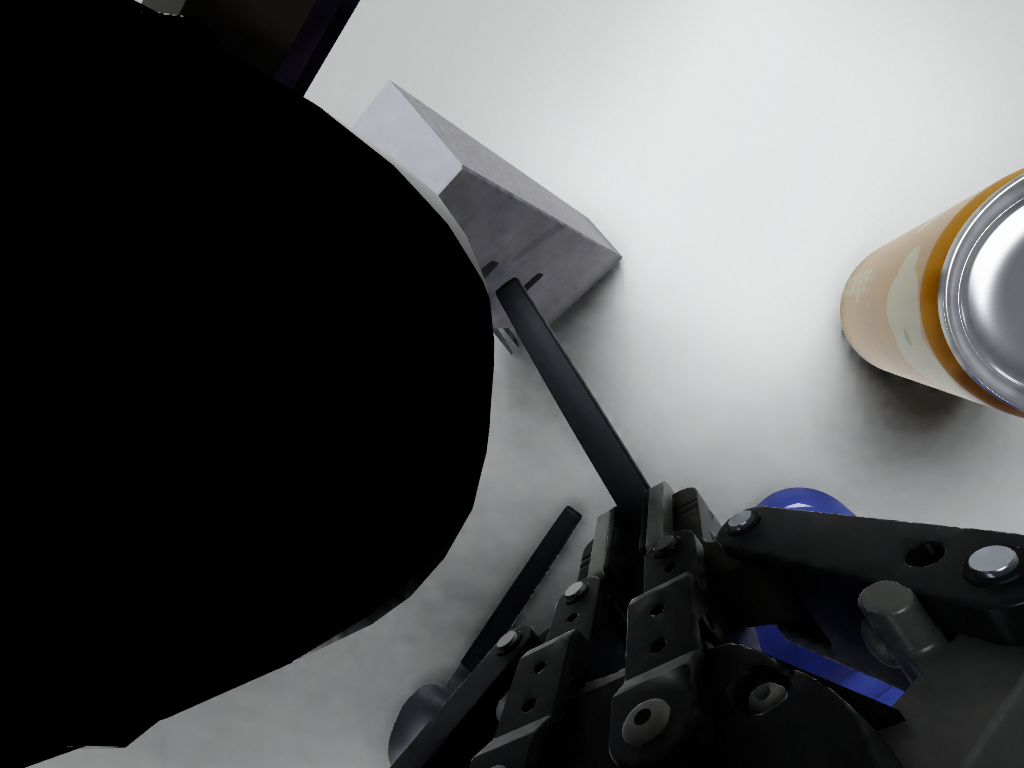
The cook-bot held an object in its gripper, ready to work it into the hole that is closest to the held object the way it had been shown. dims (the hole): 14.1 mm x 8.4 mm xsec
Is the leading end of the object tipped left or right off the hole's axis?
Right
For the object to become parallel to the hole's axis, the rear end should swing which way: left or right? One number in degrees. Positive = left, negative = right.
-8.8
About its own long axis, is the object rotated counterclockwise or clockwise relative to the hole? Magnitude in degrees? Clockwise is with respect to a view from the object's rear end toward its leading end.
Clockwise, 1.8 degrees
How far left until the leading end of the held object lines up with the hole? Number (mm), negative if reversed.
5.1
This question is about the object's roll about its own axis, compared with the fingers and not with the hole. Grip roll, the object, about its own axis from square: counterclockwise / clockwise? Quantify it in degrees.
0.0 degrees
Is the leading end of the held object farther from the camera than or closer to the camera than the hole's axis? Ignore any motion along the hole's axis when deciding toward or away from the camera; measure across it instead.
Farther
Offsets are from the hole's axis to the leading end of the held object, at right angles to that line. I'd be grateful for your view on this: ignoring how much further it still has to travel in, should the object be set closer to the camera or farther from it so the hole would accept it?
closer
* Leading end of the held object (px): [505, 283]
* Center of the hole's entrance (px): [479, 277]
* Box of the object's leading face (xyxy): [493, 275, 517, 291]
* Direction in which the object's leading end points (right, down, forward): [-0.49, -0.85, 0.17]
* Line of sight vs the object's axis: 71.8 degrees
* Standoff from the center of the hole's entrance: 5.5 mm
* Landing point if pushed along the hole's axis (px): [494, 270]
